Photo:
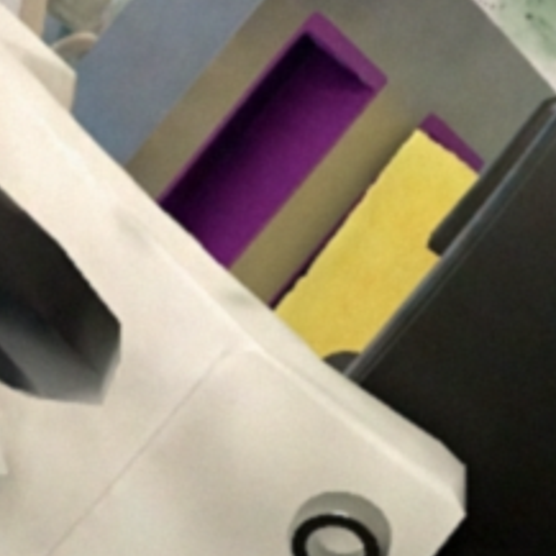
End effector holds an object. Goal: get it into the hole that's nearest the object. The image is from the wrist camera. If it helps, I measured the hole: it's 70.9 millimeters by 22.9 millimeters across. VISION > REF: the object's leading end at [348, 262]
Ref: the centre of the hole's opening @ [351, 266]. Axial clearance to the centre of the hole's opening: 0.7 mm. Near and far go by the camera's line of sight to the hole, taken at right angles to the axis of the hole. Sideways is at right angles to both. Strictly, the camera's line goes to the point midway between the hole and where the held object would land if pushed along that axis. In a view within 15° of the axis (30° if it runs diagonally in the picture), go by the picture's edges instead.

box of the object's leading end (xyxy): [228, 127, 464, 377]
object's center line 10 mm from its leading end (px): [372, 288]
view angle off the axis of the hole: 47°
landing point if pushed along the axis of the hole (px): [347, 261]
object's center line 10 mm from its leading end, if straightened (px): [370, 287]
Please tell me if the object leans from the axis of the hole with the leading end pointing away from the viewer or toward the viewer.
toward
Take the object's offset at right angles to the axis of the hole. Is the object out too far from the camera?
No
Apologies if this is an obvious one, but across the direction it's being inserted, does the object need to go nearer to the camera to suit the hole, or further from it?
further
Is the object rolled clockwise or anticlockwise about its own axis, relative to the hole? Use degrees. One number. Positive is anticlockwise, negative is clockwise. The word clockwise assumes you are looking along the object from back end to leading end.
3
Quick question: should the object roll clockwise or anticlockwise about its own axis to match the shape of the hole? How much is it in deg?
3° clockwise
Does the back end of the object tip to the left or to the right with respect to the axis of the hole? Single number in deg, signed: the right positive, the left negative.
1
